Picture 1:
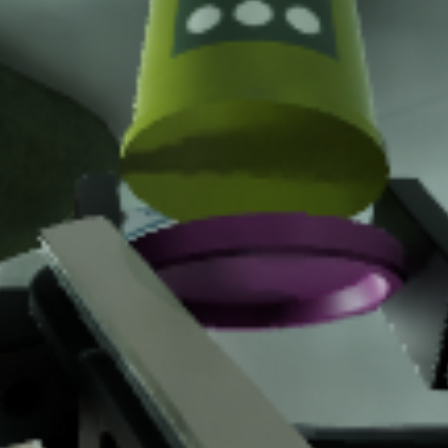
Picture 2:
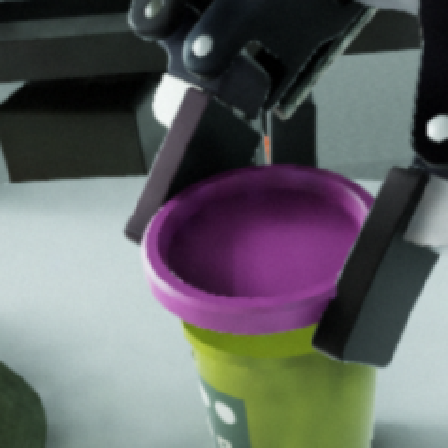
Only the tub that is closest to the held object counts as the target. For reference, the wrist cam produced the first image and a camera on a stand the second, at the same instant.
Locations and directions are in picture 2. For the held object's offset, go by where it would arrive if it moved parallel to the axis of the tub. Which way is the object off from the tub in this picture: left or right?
left

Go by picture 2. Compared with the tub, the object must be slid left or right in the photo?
Right

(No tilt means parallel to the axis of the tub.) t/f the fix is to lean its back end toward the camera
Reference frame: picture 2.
false

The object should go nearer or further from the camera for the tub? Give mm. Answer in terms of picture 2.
Further, 5.2 mm.

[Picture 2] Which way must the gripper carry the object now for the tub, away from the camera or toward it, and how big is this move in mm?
Away from the camera, 5.2 mm.

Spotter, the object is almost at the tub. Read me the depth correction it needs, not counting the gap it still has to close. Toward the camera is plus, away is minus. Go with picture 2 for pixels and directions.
-5.2 mm
